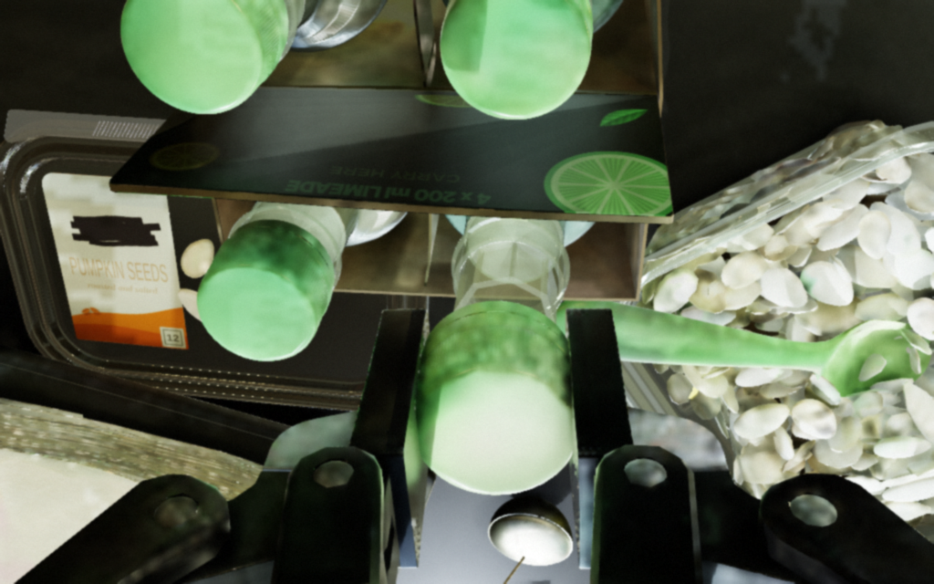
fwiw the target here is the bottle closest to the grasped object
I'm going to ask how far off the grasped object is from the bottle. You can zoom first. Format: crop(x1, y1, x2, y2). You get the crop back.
crop(310, 70, 770, 530)
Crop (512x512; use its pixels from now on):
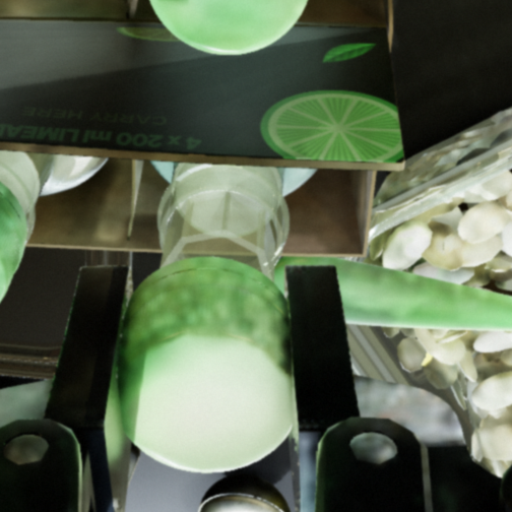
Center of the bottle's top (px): x=216, y=277
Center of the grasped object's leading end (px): x=208, y=329
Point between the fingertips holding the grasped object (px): x=209, y=320
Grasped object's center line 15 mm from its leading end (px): x=206, y=392
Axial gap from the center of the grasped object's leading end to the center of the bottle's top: 33 mm
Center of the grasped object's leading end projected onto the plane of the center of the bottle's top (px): x=221, y=213
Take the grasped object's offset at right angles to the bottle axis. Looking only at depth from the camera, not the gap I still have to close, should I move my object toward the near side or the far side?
Toward the far side.
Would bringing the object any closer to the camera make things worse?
Yes
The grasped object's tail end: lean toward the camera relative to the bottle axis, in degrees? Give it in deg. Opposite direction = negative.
3
